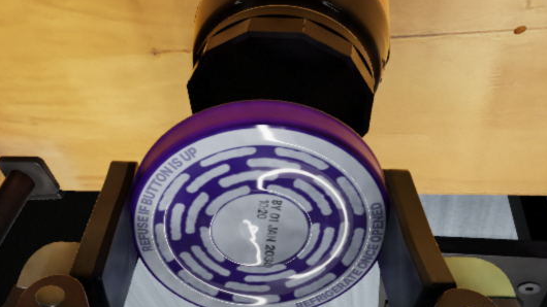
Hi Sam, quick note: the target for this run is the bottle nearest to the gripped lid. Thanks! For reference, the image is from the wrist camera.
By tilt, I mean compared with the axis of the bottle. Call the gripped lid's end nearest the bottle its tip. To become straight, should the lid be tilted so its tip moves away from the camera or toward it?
It should be tilted so its tip moves toward the camera.
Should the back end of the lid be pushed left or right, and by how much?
Left, 8°
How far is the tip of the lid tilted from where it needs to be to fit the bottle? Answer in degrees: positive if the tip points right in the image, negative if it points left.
-8°
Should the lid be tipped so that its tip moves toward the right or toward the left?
Its tip should move toward the right.
